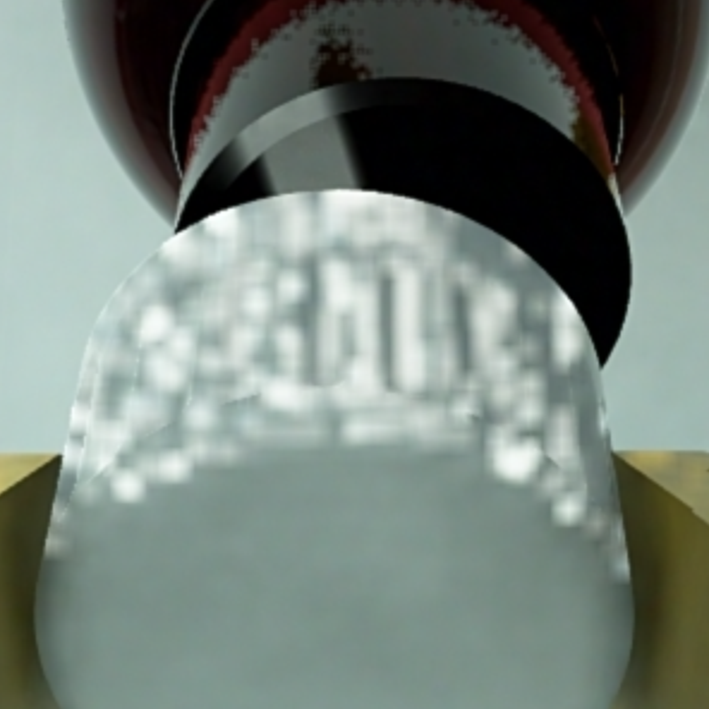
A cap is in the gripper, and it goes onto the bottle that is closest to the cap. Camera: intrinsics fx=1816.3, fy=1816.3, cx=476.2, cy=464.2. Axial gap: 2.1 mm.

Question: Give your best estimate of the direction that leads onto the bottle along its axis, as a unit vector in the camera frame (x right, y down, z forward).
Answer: [-0.05, -0.61, 0.79]
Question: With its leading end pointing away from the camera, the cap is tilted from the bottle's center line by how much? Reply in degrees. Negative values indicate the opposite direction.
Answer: 1
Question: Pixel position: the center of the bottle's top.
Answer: (402, 289)
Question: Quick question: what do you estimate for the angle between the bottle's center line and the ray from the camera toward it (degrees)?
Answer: 32°
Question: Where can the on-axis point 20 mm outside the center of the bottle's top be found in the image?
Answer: (408, 518)
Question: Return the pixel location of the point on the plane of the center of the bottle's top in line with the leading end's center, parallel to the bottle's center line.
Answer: (343, 398)
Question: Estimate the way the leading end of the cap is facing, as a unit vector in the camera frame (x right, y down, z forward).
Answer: [-0.04, -0.61, 0.79]
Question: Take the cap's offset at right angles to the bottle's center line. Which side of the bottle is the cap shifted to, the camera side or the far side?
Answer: The far side, 7.5 mm.
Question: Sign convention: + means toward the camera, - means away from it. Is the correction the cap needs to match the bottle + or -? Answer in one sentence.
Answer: The correction is +.
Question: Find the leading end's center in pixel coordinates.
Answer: (343, 419)
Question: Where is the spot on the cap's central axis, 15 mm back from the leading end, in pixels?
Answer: (338, 593)
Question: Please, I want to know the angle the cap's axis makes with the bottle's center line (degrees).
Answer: 1°
